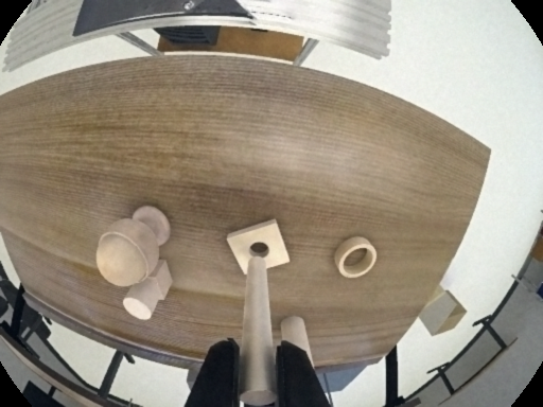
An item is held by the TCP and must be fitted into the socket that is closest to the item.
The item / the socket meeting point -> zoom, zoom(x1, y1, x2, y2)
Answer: zoom(200, 220, 320, 340)
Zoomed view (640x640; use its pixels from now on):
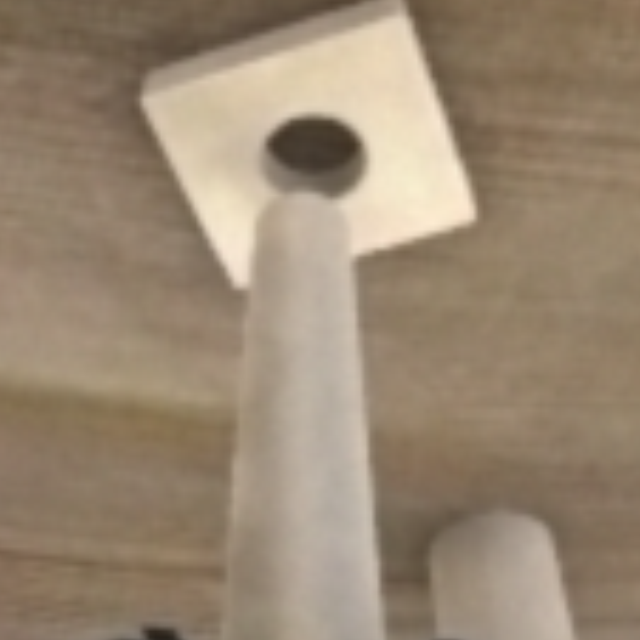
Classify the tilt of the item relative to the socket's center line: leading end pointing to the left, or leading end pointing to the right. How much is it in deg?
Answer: Left, 1°
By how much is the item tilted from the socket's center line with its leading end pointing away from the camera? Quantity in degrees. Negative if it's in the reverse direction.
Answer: 10
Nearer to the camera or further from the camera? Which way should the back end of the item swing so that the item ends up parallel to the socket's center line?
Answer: Further
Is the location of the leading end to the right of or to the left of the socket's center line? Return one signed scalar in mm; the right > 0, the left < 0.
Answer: -2.0
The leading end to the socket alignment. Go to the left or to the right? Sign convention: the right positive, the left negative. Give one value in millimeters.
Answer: 2.0
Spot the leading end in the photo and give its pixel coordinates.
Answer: (301, 233)
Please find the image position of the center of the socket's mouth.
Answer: (313, 161)
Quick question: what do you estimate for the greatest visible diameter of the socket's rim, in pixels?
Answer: 103 px
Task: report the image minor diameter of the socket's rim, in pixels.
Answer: 86 px
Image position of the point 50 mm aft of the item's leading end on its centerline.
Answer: (307, 425)
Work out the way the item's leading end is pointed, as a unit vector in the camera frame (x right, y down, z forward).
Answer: [-0.07, -0.19, 0.98]
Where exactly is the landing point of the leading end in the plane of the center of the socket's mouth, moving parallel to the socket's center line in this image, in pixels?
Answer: (301, 171)
